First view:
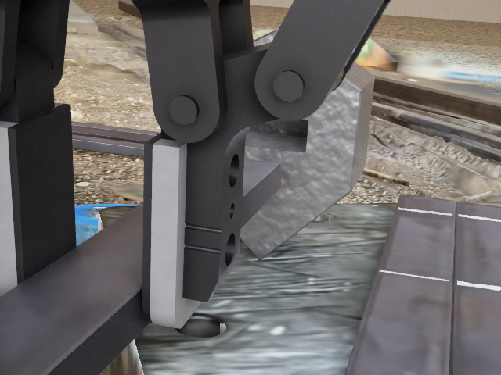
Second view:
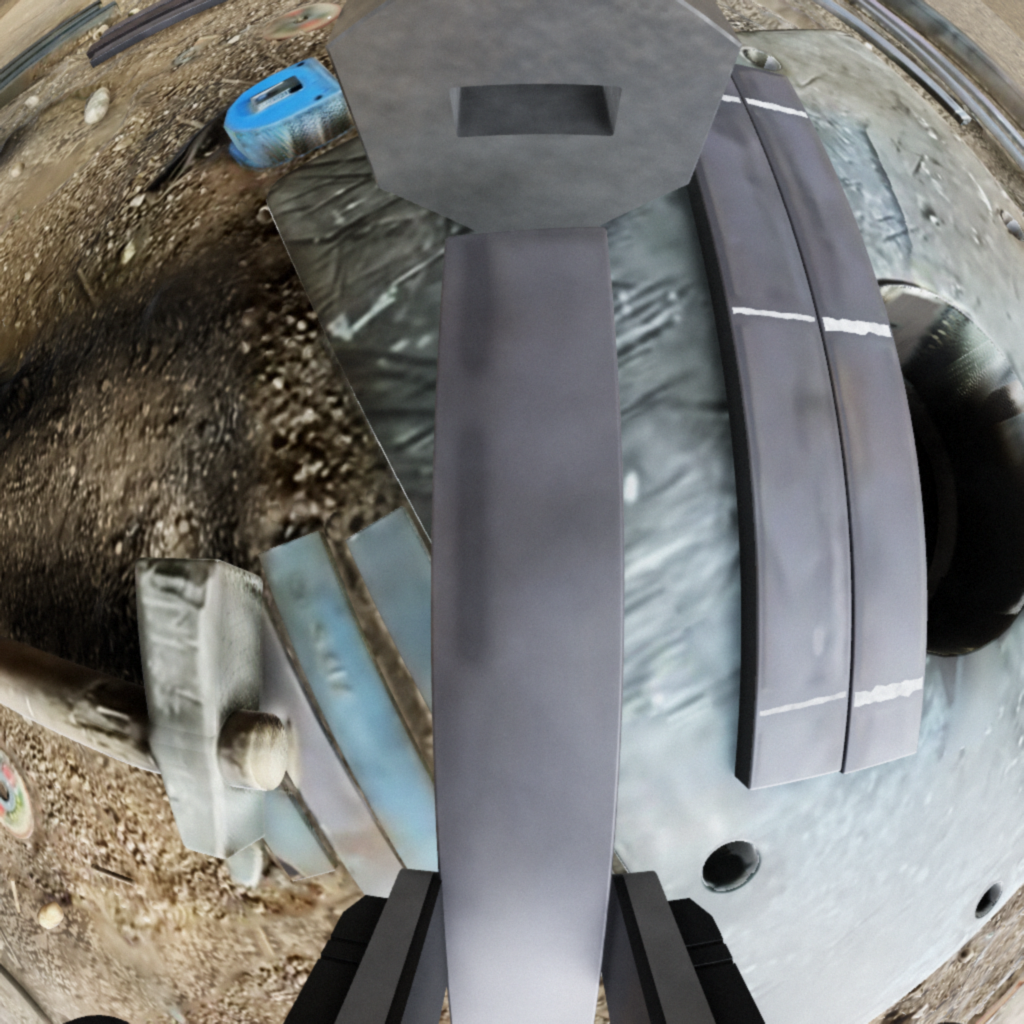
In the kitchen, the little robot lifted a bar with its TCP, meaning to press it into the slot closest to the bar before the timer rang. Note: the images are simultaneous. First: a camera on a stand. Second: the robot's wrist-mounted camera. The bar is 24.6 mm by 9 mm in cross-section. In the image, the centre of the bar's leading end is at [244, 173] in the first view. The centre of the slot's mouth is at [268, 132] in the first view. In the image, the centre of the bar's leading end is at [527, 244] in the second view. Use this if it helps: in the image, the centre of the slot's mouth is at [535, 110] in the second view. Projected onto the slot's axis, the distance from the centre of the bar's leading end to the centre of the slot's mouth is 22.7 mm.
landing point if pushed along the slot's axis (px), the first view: [260, 159]
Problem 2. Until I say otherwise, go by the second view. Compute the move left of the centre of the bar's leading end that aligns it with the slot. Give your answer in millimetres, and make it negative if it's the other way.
-3
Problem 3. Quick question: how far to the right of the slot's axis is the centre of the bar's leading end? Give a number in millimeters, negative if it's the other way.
-3
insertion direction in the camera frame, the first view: [0.24, -0.23, 0.94]
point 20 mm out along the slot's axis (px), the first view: [255, 142]
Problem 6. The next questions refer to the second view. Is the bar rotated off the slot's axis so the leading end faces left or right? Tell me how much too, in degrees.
1 degree right
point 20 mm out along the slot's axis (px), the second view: [541, 190]
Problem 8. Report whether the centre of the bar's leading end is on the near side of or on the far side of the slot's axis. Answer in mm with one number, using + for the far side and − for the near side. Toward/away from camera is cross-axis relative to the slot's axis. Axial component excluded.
10
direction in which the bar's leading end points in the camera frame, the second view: [0.00, -0.99, 0.11]
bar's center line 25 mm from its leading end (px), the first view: [222, 191]
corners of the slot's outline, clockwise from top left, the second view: [448, 88], [622, 86], [613, 136], [456, 137]
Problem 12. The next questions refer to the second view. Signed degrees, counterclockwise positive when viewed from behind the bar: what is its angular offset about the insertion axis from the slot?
+6
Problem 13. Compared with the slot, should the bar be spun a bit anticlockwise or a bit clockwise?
clockwise
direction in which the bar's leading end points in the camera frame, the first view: [0.26, -0.23, 0.94]
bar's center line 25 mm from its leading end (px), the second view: [528, 388]
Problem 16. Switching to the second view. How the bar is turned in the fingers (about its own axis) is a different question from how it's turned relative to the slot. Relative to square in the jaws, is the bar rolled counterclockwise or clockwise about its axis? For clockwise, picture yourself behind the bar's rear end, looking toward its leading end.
counterclockwise
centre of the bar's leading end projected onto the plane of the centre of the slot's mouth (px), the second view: [523, 151]
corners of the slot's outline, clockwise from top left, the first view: [231, 111], [308, 119], [305, 153], [229, 144]
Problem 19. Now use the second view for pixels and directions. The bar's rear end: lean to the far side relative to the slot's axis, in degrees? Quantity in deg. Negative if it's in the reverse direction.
0
